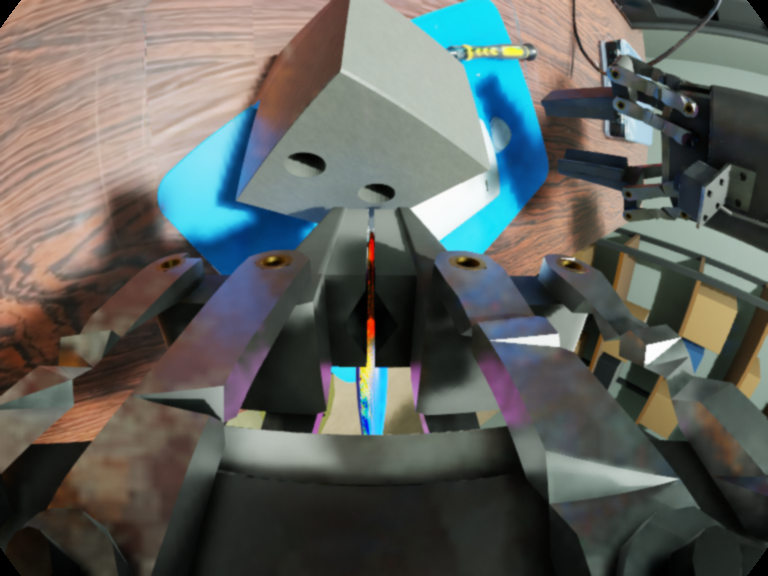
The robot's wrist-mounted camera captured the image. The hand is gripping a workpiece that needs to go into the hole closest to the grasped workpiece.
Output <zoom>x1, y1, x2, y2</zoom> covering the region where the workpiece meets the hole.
<zoom>260, 160, 460, 360</zoom>
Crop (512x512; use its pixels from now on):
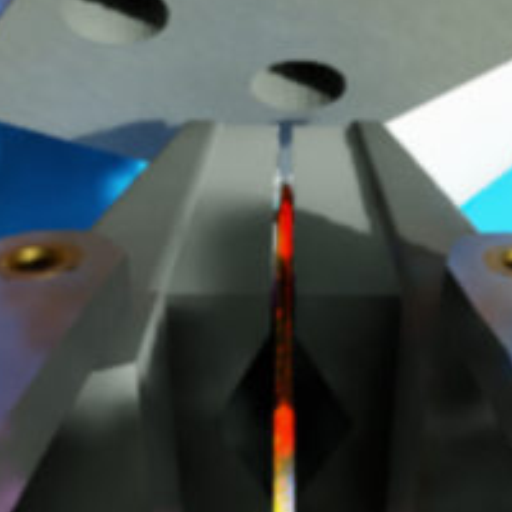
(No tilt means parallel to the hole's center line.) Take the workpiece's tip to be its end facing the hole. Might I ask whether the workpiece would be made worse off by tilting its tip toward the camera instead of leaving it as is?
Yes
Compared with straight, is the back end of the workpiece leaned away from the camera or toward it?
Away from the camera
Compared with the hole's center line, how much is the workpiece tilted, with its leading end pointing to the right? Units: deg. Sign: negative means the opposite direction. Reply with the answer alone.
+1
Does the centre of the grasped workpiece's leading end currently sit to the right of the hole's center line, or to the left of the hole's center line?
left
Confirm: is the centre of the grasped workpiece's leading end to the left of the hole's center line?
yes
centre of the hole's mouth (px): (298, 86)
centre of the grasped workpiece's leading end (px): (286, 184)
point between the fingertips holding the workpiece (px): (284, 208)
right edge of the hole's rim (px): (346, 86)
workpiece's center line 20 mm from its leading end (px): (285, 336)
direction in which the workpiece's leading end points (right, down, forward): [0.00, -1.00, -0.08]
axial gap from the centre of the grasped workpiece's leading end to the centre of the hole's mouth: 15 mm
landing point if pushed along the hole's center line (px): (285, 88)
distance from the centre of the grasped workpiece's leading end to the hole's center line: 2 mm
